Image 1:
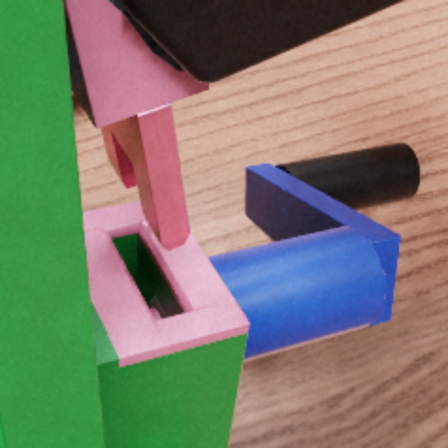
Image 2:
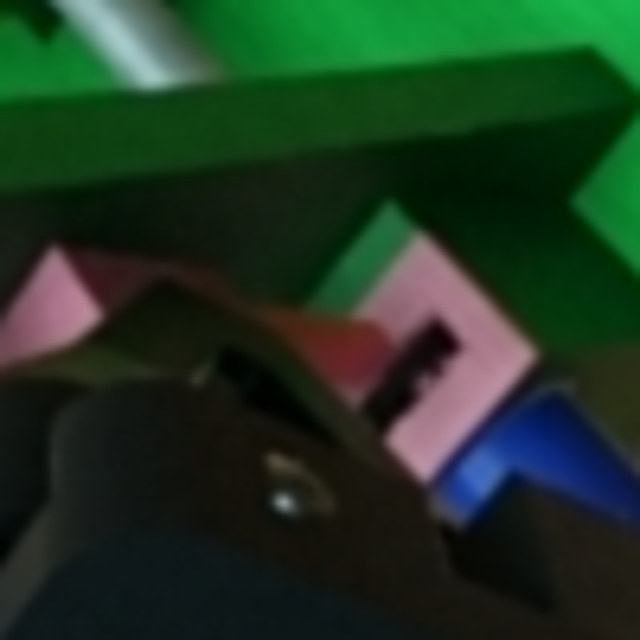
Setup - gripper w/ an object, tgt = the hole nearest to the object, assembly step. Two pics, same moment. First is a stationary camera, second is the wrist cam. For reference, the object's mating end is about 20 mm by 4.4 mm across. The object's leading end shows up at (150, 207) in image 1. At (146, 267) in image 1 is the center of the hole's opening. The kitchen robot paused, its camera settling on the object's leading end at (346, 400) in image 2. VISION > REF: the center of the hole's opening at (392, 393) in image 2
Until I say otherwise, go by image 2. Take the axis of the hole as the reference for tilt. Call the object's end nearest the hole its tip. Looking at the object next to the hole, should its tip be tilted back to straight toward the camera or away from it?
Its tip should be tilted back away from the camera.

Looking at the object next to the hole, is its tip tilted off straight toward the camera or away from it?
Its tip is tilted off toward the camera.

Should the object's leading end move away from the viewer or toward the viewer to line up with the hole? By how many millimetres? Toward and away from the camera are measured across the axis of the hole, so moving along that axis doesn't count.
0.5 mm away

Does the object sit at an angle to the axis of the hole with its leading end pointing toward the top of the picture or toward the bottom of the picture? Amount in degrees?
8 degrees down

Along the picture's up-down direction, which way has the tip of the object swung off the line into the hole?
Downward

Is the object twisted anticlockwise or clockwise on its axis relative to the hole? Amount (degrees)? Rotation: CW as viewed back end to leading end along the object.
1 degree anticlockwise

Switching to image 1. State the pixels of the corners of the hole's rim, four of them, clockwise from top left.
(105, 229), (139, 222), (190, 308), (154, 317)

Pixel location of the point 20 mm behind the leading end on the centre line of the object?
(126, 87)

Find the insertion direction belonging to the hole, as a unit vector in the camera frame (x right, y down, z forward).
[-0.11, 0.68, 0.72]

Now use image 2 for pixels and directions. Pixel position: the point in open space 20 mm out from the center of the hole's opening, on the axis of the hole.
(296, 405)

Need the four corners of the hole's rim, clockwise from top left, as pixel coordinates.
(432, 311), (464, 345), (353, 473), (323, 439)

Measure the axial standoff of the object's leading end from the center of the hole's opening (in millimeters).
10.9

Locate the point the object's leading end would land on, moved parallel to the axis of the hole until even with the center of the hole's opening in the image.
(396, 394)

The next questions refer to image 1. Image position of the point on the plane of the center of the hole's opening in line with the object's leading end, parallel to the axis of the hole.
(148, 265)

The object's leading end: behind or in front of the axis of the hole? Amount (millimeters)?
0.5 mm behind
